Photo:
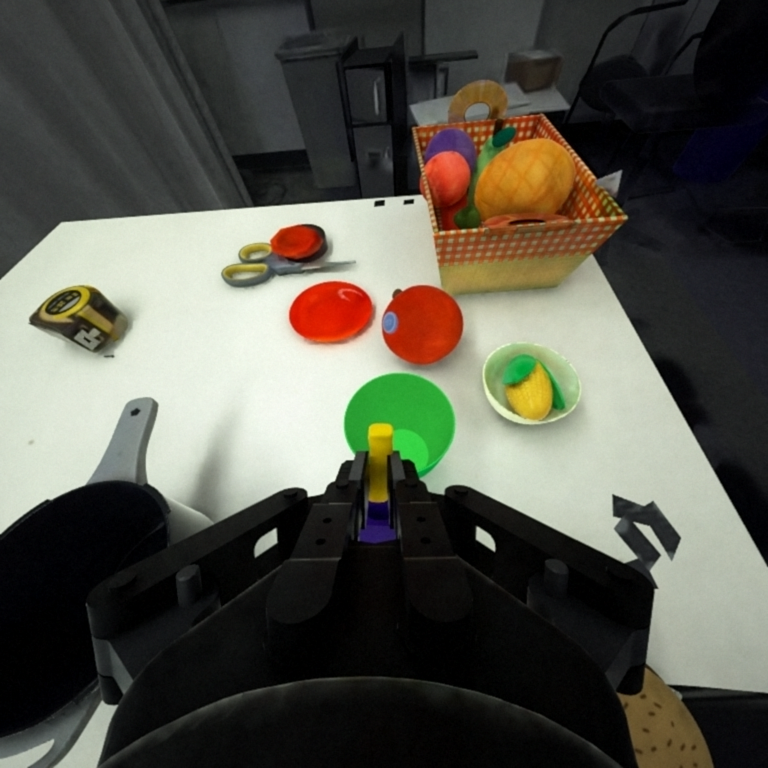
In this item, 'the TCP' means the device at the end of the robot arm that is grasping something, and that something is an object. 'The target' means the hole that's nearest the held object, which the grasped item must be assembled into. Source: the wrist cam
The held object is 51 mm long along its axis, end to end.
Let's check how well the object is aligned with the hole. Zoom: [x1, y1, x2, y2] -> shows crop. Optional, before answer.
[310, 410, 430, 530]
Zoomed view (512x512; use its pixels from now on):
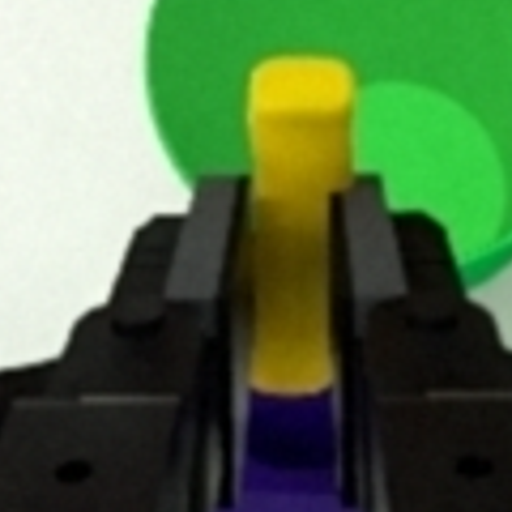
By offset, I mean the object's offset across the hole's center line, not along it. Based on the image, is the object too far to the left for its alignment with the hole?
Yes
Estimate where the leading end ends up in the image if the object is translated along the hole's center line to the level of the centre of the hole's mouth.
[284, 435]
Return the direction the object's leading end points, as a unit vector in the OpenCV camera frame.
[-0.04, 0.85, 0.53]
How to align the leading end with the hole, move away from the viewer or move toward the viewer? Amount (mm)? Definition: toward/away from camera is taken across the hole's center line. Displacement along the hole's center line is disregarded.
0.0 mm
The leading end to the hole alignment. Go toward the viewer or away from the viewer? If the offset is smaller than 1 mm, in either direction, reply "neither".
neither
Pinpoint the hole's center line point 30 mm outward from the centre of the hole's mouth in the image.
[308, 278]
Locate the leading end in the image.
[289, 368]
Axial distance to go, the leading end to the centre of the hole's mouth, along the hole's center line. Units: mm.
13.3 mm
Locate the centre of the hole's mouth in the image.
[295, 436]
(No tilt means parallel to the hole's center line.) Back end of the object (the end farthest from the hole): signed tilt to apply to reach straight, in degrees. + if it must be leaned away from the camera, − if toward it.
5°
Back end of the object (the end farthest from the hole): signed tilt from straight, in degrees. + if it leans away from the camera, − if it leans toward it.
-5°
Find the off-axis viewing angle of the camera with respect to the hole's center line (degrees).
39 degrees
